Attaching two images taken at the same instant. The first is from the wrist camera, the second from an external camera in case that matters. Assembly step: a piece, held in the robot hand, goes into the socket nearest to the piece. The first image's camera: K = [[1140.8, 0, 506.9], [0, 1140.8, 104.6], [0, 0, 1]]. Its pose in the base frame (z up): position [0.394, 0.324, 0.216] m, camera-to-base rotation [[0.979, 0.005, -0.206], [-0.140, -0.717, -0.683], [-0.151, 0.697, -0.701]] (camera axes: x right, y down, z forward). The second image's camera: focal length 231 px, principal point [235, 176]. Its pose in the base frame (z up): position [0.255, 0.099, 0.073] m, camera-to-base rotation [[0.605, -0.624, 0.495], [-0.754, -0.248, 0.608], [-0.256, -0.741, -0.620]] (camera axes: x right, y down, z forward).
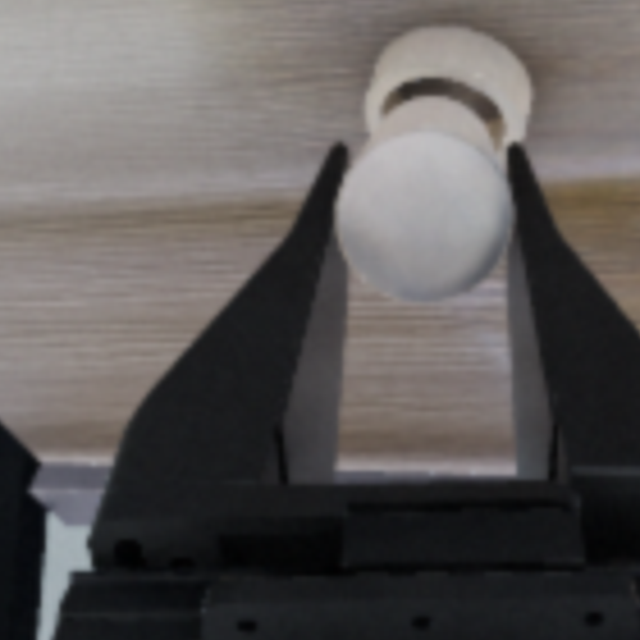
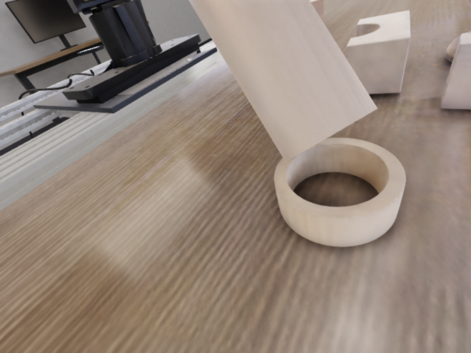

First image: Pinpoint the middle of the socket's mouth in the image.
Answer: [443, 124]
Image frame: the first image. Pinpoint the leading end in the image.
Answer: [431, 157]
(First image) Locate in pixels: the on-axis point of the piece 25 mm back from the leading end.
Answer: [430, 169]
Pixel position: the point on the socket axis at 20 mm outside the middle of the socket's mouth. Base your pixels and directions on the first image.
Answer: [427, 182]
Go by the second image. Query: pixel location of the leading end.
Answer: [327, 137]
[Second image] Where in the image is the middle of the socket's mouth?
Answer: [333, 170]
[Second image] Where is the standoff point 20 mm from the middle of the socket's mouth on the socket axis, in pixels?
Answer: [333, 119]
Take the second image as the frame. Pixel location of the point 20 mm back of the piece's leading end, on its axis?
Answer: [295, 84]
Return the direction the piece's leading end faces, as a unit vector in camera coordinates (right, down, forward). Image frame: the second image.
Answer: [0.50, 0.86, -0.05]
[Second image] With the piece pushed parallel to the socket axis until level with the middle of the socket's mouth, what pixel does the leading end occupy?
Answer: [328, 169]
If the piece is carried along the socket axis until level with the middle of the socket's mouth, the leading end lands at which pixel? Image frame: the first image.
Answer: [442, 119]
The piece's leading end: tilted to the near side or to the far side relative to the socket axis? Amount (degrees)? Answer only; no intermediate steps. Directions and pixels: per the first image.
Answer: Far side, 43°
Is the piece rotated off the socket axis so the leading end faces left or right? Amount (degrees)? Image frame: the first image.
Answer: Left, 1°
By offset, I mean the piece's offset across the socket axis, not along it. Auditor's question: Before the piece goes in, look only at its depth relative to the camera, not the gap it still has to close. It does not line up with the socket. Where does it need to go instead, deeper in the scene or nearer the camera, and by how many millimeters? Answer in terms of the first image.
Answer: Deeper in the scene, 1.7 mm
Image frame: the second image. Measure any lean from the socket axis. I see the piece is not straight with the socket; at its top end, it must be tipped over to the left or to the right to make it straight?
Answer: It must be tipped to the right.
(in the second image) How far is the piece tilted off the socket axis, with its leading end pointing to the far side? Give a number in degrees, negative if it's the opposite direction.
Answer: -33
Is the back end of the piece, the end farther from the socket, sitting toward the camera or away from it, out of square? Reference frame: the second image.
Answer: Away from it
